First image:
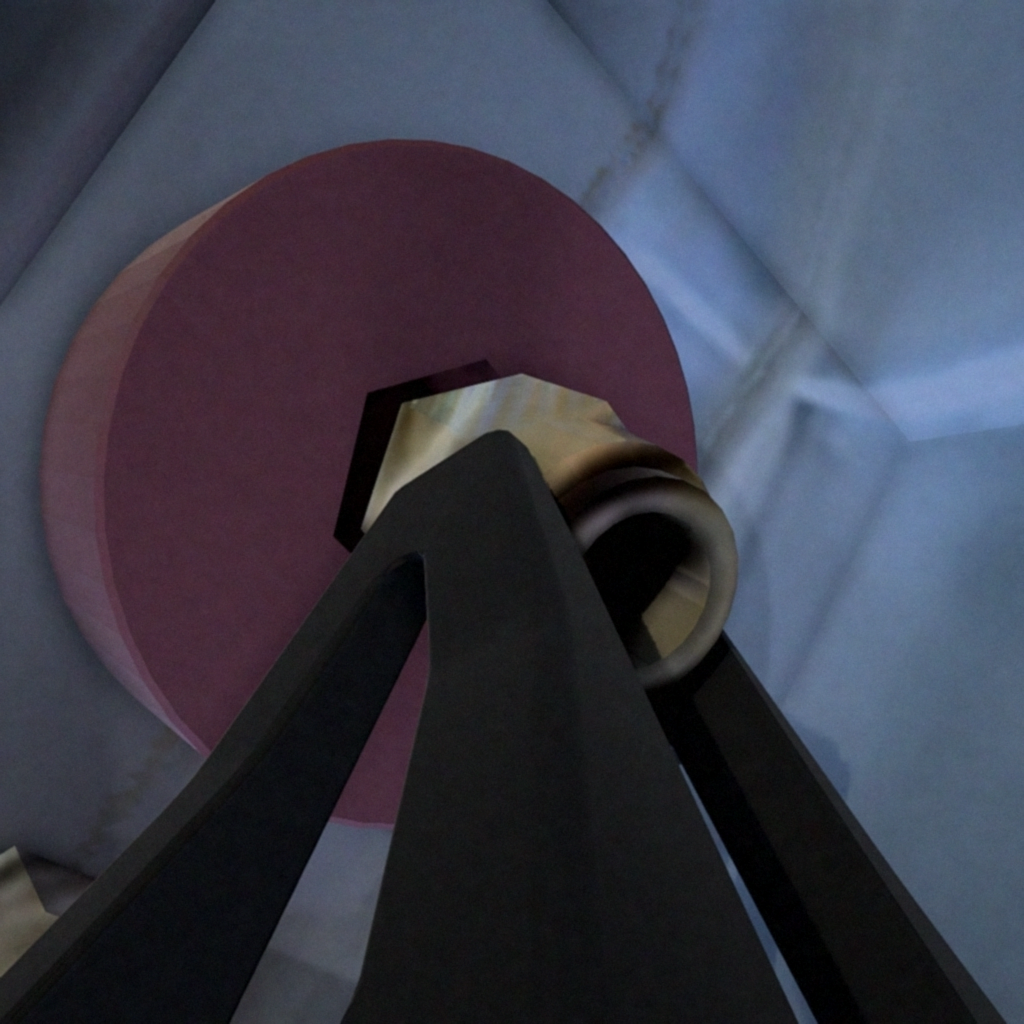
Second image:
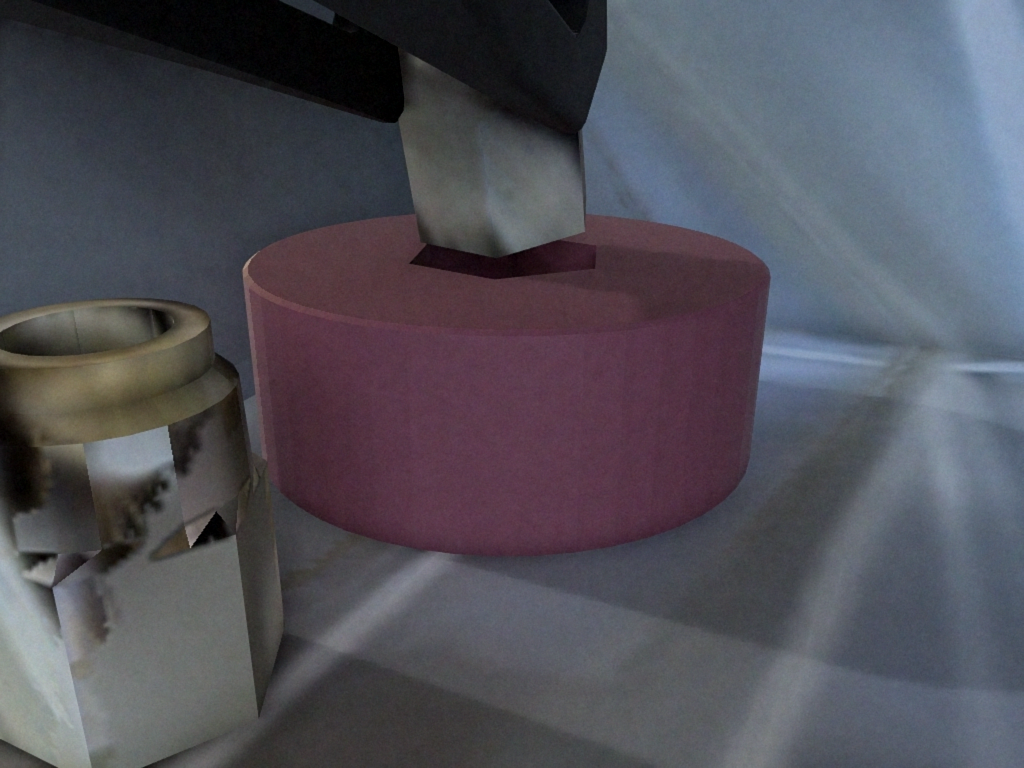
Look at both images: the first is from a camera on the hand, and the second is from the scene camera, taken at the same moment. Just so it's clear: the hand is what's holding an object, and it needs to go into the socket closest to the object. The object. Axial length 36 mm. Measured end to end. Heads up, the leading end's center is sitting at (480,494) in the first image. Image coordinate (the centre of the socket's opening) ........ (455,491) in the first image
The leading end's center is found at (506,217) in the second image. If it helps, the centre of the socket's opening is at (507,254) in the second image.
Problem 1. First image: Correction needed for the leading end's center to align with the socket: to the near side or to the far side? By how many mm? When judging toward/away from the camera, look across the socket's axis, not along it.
0 mm

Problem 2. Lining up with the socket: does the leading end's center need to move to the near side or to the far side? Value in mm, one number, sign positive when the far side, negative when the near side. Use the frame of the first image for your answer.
0

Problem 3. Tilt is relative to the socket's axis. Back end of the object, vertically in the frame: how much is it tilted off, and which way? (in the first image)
12°, down

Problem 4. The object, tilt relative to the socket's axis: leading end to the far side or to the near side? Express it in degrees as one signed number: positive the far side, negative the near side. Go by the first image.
7

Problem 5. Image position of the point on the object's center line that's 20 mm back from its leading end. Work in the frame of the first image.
(559,542)

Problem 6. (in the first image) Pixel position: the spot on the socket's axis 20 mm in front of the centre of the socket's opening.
(552,500)

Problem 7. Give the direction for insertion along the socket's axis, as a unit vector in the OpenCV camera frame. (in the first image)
[-0.56, -0.07, 0.82]

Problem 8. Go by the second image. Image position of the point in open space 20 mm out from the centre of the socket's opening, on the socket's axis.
(507,128)

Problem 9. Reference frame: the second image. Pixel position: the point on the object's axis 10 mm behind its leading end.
(498,158)

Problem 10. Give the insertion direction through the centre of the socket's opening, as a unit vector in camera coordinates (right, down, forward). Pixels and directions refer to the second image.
[-0.01, 0.93, 0.36]

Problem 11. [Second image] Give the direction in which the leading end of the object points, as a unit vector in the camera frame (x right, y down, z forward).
[0.11, 0.83, 0.55]

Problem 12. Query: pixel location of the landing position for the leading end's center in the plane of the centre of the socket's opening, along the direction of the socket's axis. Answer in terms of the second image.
(505,254)

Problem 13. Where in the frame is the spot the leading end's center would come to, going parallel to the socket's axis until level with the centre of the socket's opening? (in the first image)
(454,491)

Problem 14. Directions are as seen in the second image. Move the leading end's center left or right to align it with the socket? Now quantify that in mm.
0 mm
